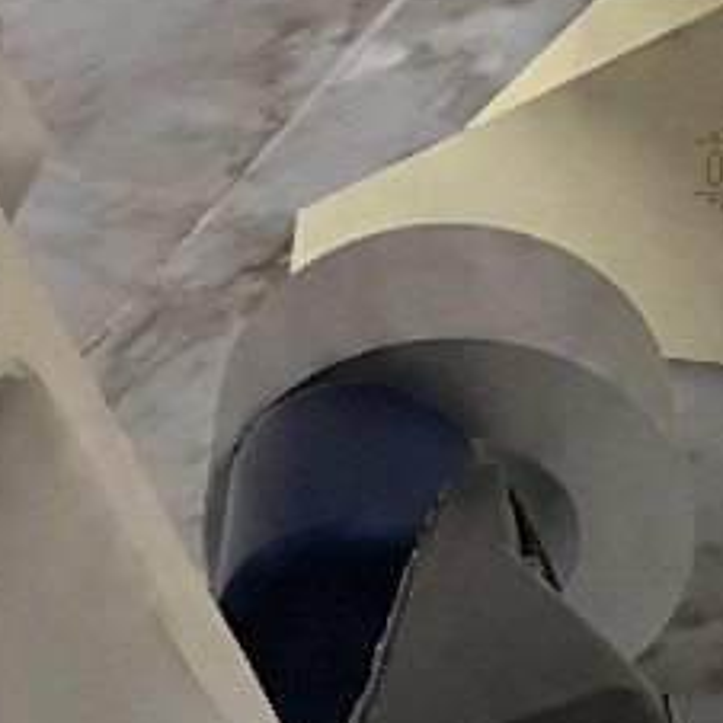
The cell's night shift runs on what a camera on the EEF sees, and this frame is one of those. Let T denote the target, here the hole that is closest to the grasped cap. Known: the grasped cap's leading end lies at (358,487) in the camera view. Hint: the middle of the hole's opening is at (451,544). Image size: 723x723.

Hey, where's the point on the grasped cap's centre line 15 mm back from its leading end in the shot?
(354,578)

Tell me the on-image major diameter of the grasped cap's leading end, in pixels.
254

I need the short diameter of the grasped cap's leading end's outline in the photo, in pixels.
209

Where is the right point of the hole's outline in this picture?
(581,541)

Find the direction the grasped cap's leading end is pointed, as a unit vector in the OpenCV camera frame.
[-0.04, -0.44, 0.90]

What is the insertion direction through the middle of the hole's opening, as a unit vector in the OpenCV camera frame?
[-0.05, -0.46, 0.88]

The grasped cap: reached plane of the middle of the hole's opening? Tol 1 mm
yes

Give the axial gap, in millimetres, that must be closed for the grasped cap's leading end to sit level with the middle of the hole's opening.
1 mm

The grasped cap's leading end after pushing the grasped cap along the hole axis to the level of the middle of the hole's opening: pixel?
(358,482)

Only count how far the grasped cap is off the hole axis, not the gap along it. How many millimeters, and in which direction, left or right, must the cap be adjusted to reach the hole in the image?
10 mm, right

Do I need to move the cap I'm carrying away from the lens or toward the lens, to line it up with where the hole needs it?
I need to move it away from the lens.
